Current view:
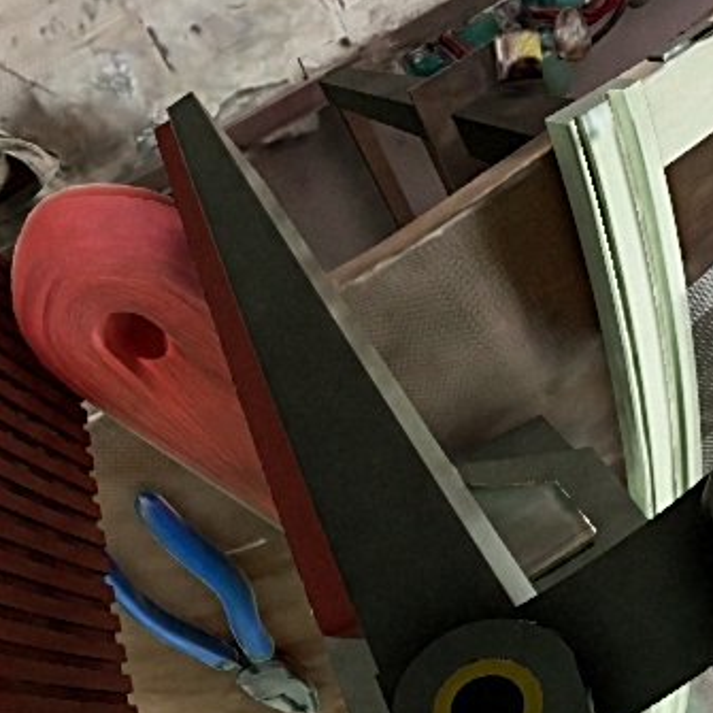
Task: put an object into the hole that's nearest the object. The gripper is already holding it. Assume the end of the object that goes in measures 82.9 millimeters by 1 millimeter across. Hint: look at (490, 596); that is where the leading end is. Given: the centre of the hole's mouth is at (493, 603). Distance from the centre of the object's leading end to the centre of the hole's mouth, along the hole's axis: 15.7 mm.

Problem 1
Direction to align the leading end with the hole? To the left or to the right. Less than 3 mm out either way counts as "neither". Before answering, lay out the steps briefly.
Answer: Leading end at (490, 596), hole at (493, 603)
Gap along the axis ≈ 15.7 mm
Pushed straight in, it lands at (496, 606)
Its miss has a component of 1.4 px to the right
Scale that way ≈ 2.82 px/mm
Offset = 1.4 / 2.82 = 0.5 mm
So: neither

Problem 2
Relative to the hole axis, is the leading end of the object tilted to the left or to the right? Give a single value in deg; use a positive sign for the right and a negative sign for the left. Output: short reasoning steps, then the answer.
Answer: Leading end at (490, 596)
50 mm back along its center line: (447, 566)
If it were straight, that would be at (465, 557)
The difference has a component of 20.9 px to the left
At about 3.59 px/mm, that's 20.9 / 3.59 = 5.8 mm
Its tail end leans asin(5.8 / 50) = 7° that way, so its leading end points to the right
So: 7

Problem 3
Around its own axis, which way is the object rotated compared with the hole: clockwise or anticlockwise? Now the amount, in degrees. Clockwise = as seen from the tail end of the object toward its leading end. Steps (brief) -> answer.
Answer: Across its leading end, its midline runs from (384, 648) to (595, 532)
Matched to the hole, that would run from (385, 651) to (593, 529)
So it's rolled about 2° clockwise
So: clockwise, 2°

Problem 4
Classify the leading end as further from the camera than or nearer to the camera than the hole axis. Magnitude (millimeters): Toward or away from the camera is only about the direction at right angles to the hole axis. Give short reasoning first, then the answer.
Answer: Leading end at (490, 596), hole at (493, 603)
Gap along the axis ≈ 15.7 mm
Pushed straight in, it lands at (496, 606)
Its miss has a component of 3.4 px nearer to the camera
Scale that way ≈ 2.36 px/mm
Offset = 3.4 / 2.36 = 1.4 mm
So: nearer, 1.4 mm
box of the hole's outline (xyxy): [388, 541, 593, 656]
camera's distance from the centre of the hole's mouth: 26.6 cm
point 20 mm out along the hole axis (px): (485, 591)
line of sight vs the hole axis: 16°
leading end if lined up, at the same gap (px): (487, 594)
